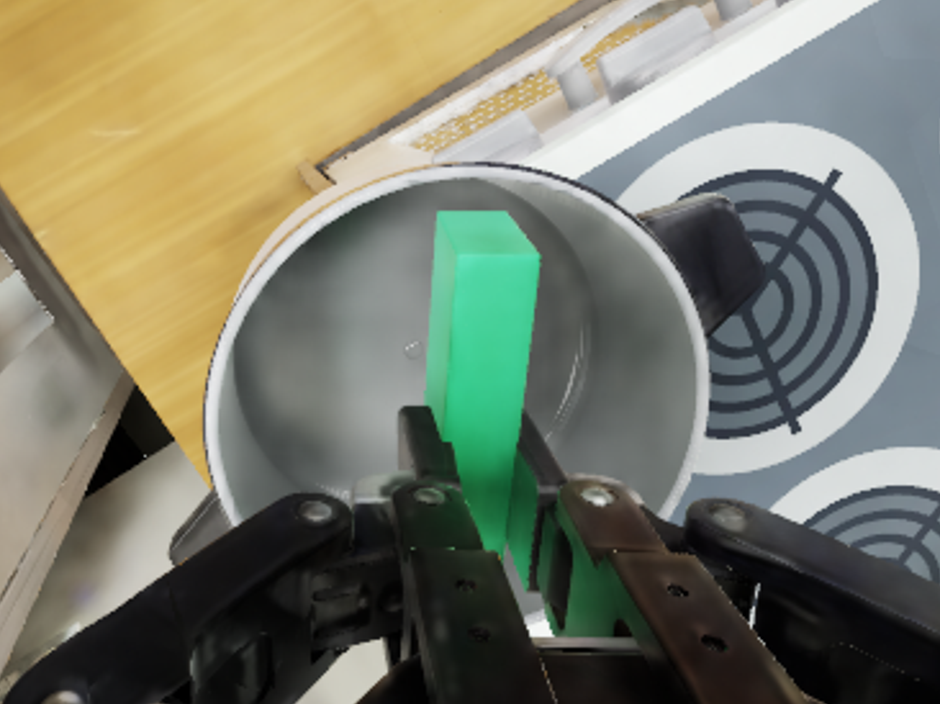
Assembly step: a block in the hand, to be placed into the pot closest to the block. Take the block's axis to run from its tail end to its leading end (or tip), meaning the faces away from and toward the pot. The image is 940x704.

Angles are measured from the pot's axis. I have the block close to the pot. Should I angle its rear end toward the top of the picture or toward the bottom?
Top

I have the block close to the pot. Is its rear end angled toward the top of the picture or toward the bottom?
Bottom

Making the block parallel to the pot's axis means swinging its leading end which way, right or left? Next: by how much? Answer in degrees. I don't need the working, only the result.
5° left

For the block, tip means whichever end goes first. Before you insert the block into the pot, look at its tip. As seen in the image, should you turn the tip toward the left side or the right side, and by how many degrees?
The left side, 5 degrees

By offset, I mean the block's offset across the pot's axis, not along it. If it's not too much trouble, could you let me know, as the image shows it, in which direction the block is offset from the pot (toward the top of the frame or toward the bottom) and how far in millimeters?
Toward the top of the frame, 9.2 mm

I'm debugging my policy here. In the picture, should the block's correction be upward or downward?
Downward
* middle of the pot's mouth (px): (464, 423)
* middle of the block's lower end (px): (455, 401)
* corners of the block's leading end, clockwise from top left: (436, 210), (507, 210), (471, 559), (413, 558)
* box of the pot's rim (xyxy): [216, 177, 700, 635]
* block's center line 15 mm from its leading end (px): (467, 436)
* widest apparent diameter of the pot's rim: 492 px
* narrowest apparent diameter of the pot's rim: 446 px
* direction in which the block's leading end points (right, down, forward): [0.01, -0.38, 0.93]
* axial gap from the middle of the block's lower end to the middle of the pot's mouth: 8.6 mm
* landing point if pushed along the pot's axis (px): (446, 388)
